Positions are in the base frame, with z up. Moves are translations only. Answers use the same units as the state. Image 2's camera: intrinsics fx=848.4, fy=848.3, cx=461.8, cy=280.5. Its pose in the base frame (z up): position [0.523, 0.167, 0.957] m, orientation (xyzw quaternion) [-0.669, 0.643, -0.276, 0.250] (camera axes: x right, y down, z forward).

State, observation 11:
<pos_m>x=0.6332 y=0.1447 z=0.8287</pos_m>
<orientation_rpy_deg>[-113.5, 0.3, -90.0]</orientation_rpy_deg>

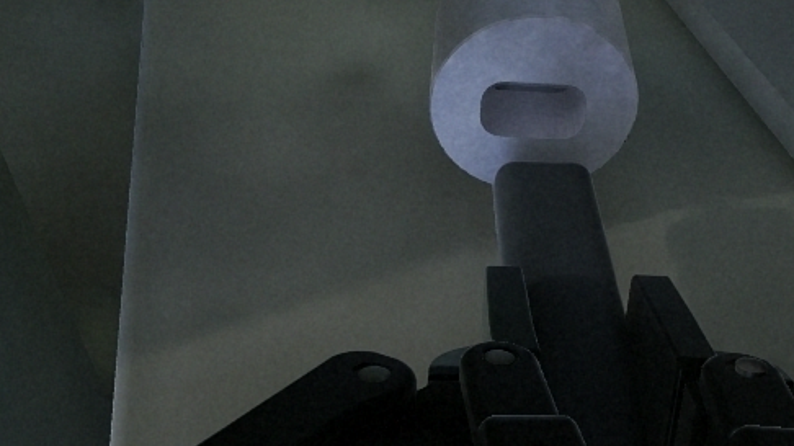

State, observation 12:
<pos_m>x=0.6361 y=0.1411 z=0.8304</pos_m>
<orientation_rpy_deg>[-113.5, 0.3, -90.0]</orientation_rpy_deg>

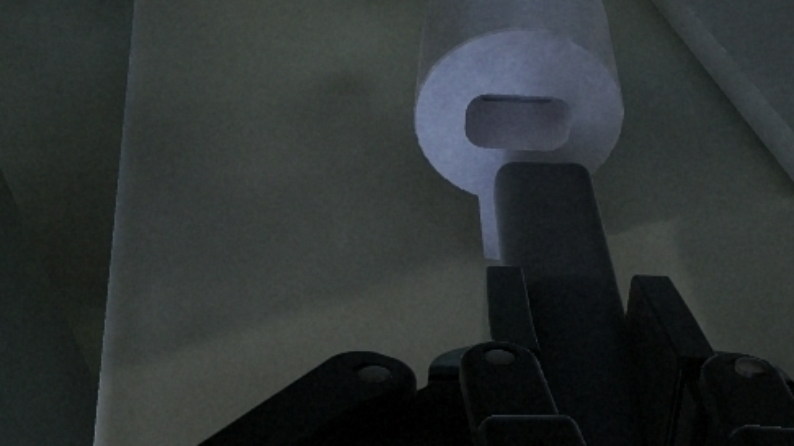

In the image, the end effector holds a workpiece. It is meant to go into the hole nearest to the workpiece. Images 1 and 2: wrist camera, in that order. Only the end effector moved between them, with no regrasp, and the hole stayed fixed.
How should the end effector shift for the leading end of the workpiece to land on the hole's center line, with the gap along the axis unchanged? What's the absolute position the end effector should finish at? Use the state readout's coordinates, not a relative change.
x=0.6361 y=0.1474 z=0.8406
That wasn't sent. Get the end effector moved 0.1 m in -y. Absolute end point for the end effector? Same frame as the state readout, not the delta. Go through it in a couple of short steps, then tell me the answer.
Now at x=0.6361 y=0.1411 z=0.8304
Move by x=0.0000 y=-0.1000 z=0.0000
x: 0.6361 + 0.0000 = 0.6361
y: 0.1411 - 0.1000 = 0.0411
z: 0.8304 + 0.0000 = 0.8304
Final answer: x=0.6361 y=0.0411 z=0.8304
